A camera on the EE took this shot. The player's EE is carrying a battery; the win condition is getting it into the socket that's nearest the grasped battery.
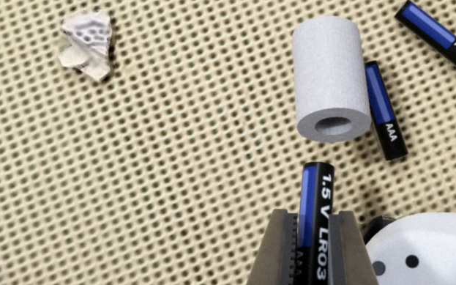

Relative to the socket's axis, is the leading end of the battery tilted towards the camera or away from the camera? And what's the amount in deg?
towards, 4°
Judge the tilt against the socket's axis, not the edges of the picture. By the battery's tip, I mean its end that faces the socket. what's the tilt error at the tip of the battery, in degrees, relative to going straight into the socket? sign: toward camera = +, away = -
+4°
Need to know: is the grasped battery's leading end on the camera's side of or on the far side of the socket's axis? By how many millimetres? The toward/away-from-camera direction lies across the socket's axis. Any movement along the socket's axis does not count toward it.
far side, 7.2 mm
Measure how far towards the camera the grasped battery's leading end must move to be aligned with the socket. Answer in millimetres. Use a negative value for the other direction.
7.2
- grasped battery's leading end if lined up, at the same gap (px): [336, 155]
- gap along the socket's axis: 10.4 mm
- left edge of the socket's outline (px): [314, 127]
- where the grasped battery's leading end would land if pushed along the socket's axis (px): [317, 137]
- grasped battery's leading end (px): [318, 165]
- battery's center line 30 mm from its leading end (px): [312, 260]
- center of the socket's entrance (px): [333, 126]
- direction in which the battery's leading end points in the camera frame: [0.08, -0.86, 0.50]
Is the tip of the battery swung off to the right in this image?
Yes.
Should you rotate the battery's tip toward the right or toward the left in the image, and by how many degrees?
Toward the left, 8°
